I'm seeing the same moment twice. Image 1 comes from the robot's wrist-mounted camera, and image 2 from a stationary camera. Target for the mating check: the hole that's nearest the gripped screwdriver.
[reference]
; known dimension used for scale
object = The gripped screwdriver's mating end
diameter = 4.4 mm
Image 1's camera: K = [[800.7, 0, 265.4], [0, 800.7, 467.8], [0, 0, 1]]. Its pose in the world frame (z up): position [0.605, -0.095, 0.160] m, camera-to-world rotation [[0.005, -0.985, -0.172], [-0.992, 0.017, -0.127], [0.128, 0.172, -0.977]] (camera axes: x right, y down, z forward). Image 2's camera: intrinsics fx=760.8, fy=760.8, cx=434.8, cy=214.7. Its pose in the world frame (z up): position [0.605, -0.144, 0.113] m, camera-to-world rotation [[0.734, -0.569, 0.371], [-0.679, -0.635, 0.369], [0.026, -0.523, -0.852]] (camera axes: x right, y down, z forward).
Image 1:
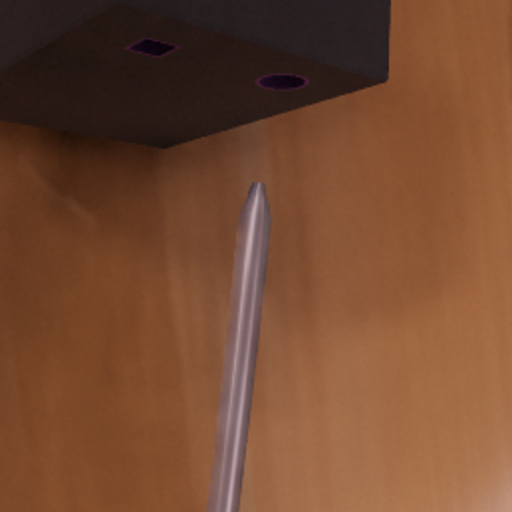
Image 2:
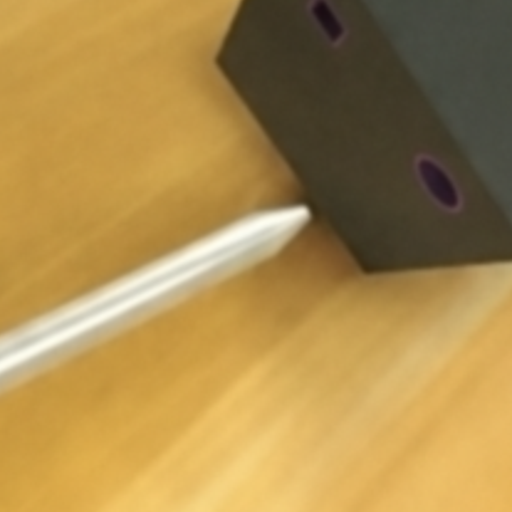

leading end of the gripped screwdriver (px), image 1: (258, 183)
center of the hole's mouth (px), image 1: (282, 82)
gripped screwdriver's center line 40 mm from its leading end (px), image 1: (226, 483)
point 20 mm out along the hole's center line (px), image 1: (281, 234)
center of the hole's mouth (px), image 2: (437, 183)
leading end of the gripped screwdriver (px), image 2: (306, 212)
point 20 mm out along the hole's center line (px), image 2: (288, 297)
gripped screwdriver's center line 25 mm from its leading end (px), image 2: (45, 341)
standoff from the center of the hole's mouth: 14.1 mm
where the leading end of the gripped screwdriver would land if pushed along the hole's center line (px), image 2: (414, 135)
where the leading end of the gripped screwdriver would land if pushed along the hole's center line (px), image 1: (258, 69)
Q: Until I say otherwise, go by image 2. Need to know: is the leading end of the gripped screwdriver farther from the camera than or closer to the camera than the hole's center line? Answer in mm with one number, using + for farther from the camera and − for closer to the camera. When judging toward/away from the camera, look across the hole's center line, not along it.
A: -2.5
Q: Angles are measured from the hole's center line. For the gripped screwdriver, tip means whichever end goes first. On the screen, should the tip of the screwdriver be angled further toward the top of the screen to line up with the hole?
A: Yes
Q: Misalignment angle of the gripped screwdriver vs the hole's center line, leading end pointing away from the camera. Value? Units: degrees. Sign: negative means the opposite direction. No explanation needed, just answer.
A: 2
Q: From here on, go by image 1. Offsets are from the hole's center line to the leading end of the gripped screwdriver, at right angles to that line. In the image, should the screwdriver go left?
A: No
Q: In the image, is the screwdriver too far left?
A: Yes
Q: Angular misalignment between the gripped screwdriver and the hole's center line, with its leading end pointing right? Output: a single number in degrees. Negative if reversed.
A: 6
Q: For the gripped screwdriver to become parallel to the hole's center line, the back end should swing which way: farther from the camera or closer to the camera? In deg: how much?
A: farther, 7 degrees
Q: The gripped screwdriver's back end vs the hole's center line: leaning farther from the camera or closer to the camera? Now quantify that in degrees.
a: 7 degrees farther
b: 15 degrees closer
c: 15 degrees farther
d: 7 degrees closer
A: d
